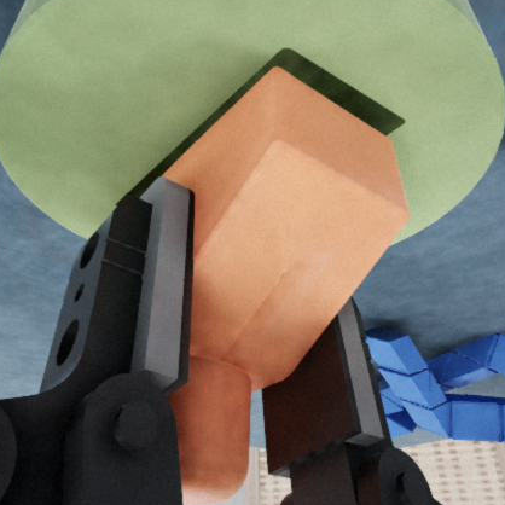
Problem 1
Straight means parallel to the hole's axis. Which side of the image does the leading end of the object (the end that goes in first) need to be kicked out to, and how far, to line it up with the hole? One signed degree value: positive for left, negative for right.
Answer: 2°
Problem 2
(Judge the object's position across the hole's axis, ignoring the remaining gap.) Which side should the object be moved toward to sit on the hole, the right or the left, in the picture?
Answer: right
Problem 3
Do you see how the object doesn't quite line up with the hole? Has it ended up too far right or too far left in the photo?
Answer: It's ended up too far left.
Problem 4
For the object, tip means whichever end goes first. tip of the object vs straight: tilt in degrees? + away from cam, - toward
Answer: +3°
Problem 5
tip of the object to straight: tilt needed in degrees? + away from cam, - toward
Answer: -3°
